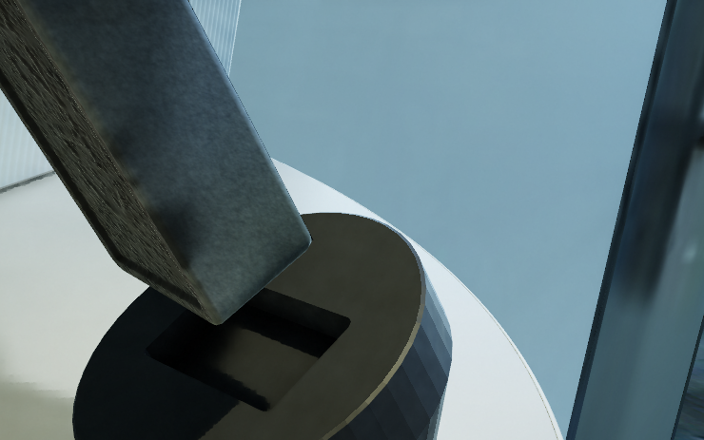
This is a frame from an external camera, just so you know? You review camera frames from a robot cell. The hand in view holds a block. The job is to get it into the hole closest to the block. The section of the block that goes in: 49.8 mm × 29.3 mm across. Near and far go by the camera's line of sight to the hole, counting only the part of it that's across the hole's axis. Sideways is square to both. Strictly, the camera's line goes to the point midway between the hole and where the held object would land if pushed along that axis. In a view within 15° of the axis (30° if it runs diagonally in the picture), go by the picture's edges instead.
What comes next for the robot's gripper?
Turn the block 6° counterclockwise, as seen from its tail end. Shift the block 4 mm left. Then guide it straight in.
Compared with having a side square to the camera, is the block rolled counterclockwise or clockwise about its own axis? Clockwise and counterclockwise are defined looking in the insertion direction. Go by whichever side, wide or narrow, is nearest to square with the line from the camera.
Counterclockwise
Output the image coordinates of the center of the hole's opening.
[243, 337]
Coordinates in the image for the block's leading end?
[215, 261]
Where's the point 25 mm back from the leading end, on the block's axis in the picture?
[166, 178]
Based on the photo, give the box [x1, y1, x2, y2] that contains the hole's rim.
[140, 272, 355, 413]
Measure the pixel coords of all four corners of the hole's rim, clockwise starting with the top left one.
[140, 352], [223, 272], [355, 320], [267, 413]
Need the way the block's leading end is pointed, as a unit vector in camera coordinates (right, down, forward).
[0.37, 0.75, 0.54]
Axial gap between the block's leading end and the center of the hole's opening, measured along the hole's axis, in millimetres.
22 mm
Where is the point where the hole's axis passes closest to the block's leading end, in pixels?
[202, 270]
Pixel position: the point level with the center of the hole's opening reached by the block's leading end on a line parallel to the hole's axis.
[256, 328]
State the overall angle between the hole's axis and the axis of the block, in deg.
1
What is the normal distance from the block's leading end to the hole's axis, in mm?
4
